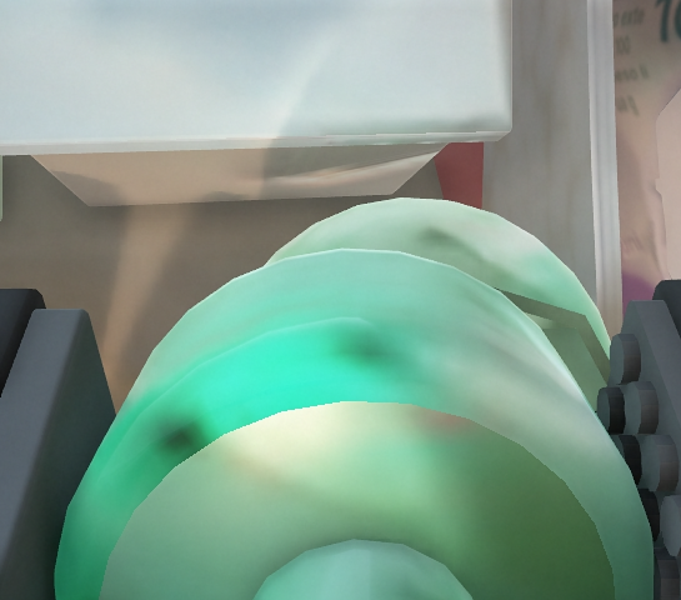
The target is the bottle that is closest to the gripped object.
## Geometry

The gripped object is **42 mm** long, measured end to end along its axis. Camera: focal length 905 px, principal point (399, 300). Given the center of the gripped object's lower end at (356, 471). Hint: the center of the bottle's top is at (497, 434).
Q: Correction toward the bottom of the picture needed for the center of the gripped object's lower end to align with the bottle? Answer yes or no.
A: No
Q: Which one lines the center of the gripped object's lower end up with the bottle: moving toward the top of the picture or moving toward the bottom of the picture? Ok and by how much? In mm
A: Up, 1 mm
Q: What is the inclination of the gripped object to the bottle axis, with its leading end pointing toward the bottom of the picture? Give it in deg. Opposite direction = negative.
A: -20
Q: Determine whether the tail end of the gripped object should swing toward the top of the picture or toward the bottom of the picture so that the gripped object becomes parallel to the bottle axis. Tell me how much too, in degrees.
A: Up, 20 degrees
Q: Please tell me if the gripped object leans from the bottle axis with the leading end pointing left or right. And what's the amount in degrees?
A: Right, 6 degrees
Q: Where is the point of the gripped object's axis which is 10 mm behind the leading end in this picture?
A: (358, 551)
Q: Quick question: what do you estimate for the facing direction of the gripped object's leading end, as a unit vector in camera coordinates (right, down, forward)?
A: [-0.06, -0.31, 0.95]
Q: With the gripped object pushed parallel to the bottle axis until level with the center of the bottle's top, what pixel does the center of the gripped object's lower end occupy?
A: (333, 445)
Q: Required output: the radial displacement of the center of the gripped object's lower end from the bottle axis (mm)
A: 15 mm
